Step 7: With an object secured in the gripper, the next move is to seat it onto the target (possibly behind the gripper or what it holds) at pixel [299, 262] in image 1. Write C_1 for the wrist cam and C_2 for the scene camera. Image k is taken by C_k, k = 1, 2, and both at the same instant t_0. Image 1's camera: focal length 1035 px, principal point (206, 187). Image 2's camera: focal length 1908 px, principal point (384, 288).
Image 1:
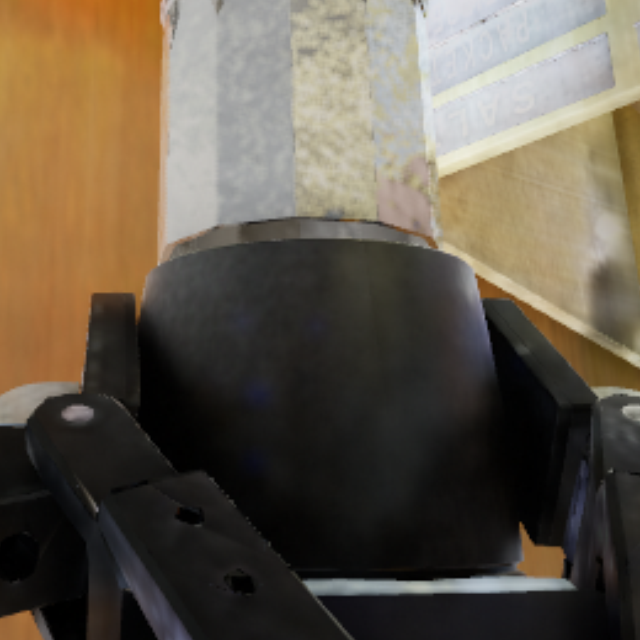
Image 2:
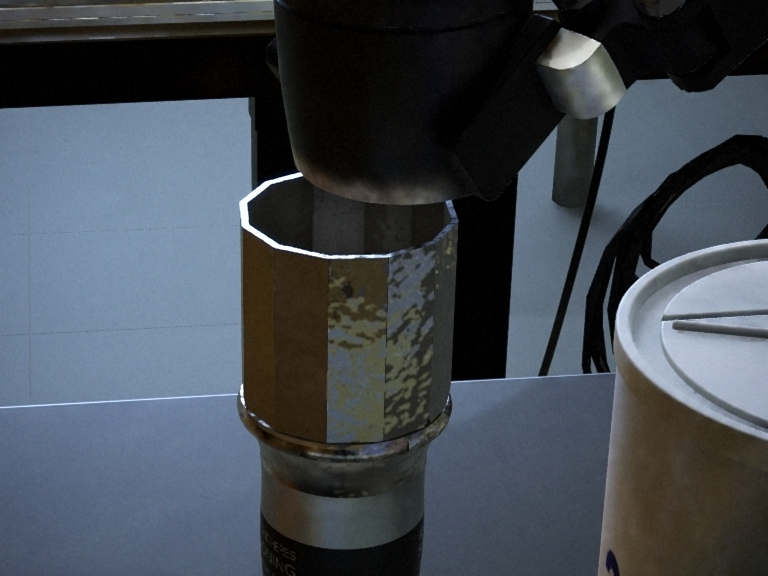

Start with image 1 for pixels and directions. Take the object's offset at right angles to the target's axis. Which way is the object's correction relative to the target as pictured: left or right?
Left
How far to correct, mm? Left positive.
1.1 mm
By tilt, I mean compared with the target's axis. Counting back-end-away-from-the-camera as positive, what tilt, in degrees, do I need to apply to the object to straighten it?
-3 degrees
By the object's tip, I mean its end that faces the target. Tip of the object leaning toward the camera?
Yes
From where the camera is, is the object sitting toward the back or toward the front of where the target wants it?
front
